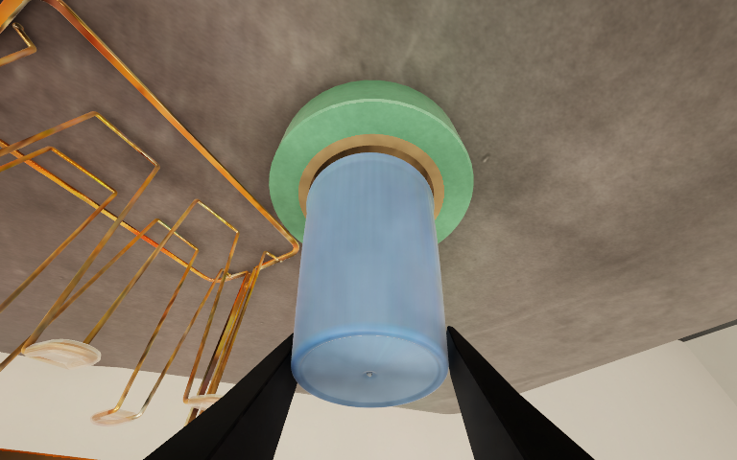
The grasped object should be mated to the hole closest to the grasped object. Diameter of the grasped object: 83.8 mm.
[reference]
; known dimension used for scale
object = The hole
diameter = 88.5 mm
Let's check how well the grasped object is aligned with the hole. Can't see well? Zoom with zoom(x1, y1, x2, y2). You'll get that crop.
zoom(140, 80, 520, 460)
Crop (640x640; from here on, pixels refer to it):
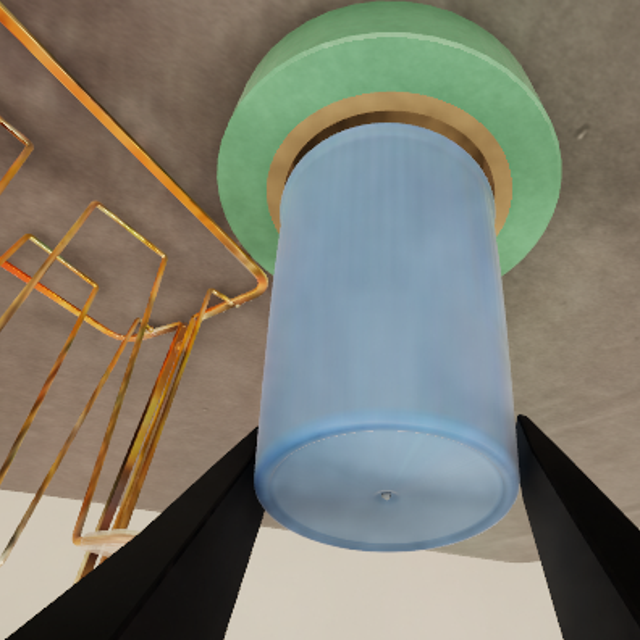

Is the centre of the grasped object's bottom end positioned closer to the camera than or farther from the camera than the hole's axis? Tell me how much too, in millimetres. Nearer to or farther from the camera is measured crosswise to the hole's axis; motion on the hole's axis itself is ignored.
4 mm closer

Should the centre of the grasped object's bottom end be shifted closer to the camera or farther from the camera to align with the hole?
farther

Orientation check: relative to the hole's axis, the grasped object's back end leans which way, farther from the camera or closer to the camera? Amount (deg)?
8° closer

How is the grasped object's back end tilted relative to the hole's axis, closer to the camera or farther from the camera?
closer

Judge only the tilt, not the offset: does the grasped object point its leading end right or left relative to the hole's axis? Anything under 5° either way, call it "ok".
ok

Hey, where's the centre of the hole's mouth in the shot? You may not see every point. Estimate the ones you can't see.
(389, 207)

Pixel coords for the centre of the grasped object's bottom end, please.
(387, 224)

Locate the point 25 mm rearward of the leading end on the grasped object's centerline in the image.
(387, 263)

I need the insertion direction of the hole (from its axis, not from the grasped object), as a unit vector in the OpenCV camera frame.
[-0.01, -0.70, 0.72]

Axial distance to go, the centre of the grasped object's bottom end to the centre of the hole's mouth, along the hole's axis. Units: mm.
16 mm

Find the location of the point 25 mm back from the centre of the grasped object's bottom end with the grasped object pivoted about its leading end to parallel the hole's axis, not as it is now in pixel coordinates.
(388, 270)
